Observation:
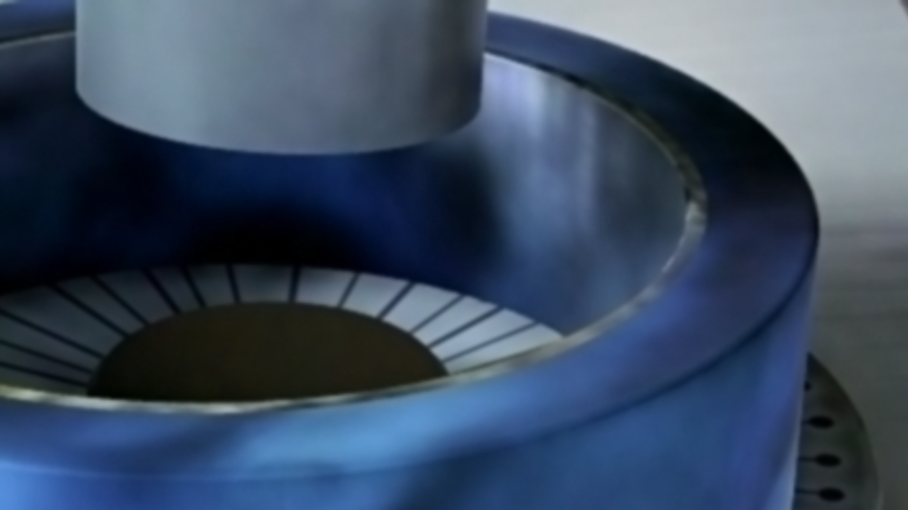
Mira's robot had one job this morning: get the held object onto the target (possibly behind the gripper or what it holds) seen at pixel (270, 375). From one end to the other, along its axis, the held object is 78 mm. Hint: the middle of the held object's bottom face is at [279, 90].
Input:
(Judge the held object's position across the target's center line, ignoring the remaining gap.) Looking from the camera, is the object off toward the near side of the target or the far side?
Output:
Far side

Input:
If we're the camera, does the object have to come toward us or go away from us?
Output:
toward us

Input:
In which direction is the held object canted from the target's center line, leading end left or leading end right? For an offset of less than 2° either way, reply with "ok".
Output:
Left

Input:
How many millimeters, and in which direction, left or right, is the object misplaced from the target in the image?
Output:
1 mm, right
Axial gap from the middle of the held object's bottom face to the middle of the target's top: 23 mm
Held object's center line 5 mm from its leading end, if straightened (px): [278, 29]
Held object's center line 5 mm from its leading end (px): [281, 27]

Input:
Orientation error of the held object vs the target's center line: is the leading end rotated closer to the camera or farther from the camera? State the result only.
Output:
Closer
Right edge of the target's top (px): [454, 374]
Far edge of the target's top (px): [269, 295]
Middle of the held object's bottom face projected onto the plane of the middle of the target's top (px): [282, 352]
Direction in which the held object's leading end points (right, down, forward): [-0.06, 0.89, 0.45]
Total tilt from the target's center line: 5°
